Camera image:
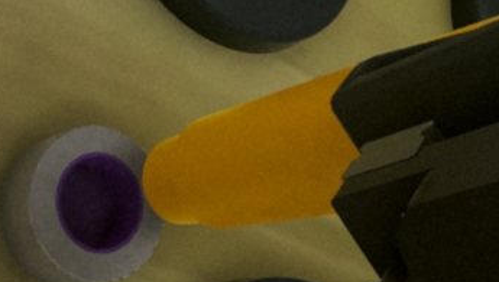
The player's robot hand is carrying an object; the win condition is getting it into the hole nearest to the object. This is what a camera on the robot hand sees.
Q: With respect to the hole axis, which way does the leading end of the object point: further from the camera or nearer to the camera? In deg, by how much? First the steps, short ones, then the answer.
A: If it were straight, the object would be seen about 38° from end-on
It's seen about 36° from end-on
Its tail end leans 38 - 36 = 2° nearer to the camera, so its leading end points further from the camera
Answer: Further, 2°

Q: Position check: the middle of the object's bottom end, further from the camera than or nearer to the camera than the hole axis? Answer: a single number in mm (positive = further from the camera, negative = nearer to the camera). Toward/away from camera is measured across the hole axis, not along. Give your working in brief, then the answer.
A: Leading end at [177, 181], hole at [100, 202]
Gap along the axis ≈ 16.7 mm
Pushed straight in, it lands at [144, 190]
Its miss has a component of 44.7 px further from the camera
Scale that way ≈ 2.89 px/mm
Offset = 44.7 / 2.89 = 15.5 mm
Answer: 15.5

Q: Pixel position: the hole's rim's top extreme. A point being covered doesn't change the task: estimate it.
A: [89, 156]

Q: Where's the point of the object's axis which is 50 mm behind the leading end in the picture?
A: [293, 153]

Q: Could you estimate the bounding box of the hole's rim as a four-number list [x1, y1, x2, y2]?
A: [59, 156, 139, 249]

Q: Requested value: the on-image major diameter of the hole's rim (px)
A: 94 px

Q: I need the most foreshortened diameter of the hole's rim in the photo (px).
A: 80 px

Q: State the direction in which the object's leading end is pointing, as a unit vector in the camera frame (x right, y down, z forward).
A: [-0.64, 0.24, 0.73]
